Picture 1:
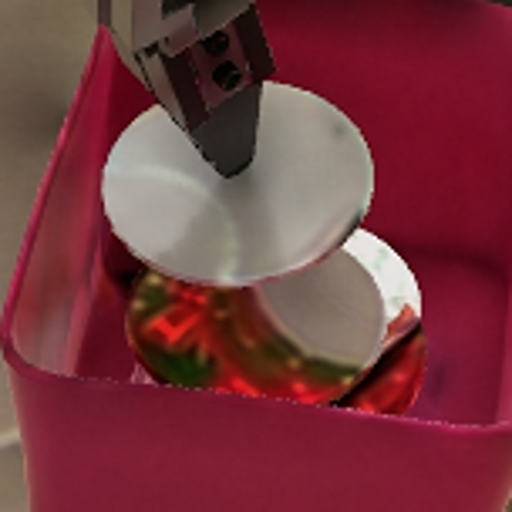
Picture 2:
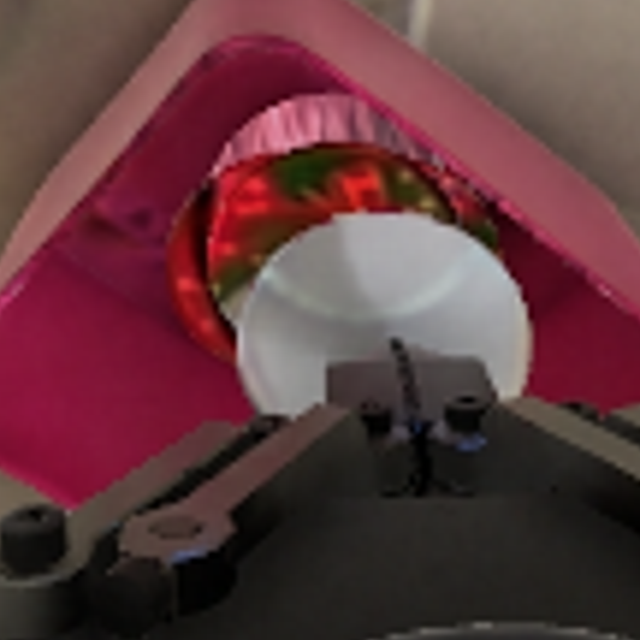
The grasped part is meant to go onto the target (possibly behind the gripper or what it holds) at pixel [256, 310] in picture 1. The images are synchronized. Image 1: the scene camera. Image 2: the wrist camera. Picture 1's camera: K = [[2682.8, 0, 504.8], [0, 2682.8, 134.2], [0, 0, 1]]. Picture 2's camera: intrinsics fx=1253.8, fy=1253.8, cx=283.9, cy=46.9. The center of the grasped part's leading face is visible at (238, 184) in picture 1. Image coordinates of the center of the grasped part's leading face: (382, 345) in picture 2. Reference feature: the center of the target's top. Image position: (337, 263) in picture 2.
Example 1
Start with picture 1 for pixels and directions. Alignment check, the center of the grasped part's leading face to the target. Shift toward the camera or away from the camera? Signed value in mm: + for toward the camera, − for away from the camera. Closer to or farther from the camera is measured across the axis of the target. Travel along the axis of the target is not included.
4.7

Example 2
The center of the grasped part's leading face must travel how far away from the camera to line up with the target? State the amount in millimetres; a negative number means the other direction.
-4.7

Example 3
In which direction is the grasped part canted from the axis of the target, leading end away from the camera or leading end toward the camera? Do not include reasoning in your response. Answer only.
Away

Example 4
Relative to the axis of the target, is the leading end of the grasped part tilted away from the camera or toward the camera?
Away

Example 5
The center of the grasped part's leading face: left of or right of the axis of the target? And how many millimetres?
Left, 5.0 mm
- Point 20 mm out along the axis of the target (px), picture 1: (261, 239)
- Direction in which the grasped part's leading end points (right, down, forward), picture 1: [-0.01, 0.68, 0.73]
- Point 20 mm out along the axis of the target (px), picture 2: (342, 320)
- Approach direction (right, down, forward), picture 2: [-0.01, -0.38, 0.92]
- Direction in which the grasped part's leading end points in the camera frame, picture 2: [0.02, -0.25, 0.97]
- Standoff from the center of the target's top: 30.0 mm
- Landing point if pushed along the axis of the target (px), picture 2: (370, 256)
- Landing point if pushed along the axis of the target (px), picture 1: (232, 292)
